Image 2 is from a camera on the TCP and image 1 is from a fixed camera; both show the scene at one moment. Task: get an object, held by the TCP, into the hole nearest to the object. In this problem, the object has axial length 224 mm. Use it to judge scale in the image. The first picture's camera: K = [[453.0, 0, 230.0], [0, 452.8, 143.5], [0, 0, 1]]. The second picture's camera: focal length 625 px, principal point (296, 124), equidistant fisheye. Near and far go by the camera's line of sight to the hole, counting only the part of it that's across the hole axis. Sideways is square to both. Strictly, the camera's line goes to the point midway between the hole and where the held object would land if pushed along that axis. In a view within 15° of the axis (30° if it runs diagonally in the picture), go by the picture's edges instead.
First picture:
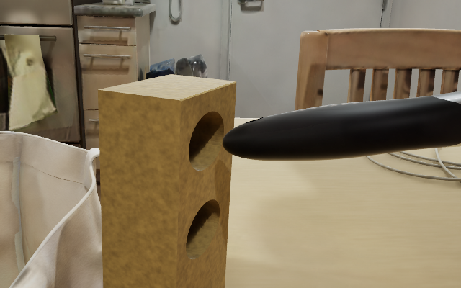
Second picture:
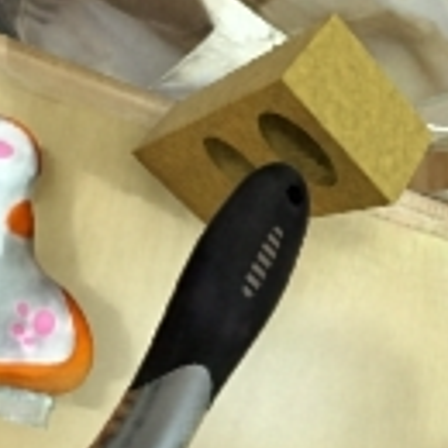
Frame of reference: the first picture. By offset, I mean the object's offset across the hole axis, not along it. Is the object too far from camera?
Yes
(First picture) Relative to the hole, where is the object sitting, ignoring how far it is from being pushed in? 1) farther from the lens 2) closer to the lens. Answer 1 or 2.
1
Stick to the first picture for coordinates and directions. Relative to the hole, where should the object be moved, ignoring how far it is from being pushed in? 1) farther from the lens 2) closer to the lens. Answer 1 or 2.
2
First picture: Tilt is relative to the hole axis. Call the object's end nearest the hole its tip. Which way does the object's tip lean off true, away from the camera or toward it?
Away
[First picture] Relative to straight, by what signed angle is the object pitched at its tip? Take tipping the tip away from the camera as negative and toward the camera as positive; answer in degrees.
-4°
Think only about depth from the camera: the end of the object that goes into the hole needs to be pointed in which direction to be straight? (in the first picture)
Toward the camera
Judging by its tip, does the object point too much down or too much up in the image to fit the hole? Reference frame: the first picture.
down
